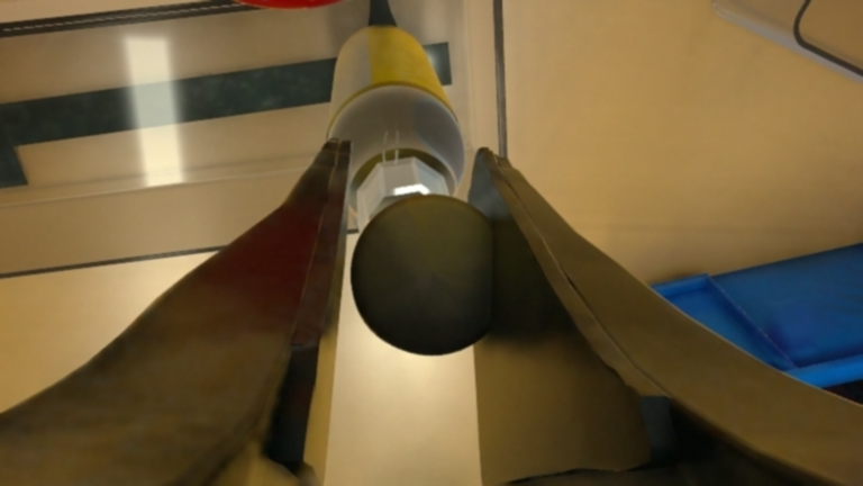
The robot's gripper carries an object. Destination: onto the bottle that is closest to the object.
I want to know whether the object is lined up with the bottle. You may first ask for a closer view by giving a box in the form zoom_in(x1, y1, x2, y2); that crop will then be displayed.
zoom_in(270, 110, 550, 390)
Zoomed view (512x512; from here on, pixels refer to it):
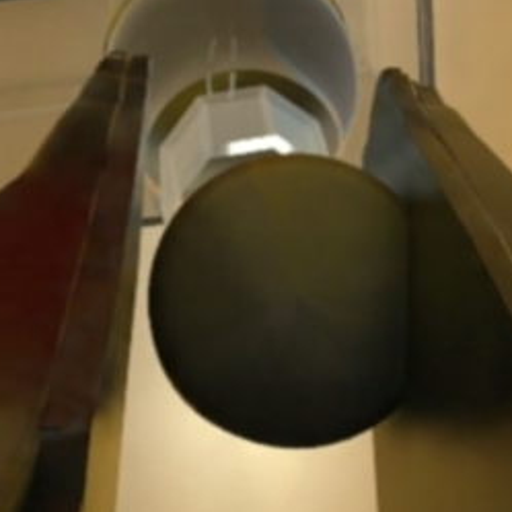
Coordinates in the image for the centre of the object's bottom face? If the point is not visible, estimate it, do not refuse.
(278,313)
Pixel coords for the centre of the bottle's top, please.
(253,220)
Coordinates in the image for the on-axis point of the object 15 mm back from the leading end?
(294,300)
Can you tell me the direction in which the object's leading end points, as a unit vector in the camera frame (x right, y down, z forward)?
[-0.11, 0.14, 0.98]
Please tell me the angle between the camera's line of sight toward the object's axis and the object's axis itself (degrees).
7°
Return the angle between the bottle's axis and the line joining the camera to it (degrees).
27°
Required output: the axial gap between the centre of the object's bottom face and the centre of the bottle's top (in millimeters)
12.1 mm
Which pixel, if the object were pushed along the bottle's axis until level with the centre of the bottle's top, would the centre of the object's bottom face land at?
(269,258)
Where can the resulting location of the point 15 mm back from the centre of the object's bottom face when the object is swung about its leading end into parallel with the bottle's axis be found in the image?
(293,396)
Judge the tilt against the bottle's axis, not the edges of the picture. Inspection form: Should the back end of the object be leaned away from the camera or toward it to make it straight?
The back end should be leaned 36° away from the camera.
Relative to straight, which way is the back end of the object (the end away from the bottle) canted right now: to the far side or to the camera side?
Camera side
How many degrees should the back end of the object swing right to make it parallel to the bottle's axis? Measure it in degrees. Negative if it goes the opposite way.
-6
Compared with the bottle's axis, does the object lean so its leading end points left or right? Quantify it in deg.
Left, 6°
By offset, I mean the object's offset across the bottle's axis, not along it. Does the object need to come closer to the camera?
Yes.
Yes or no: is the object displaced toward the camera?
No
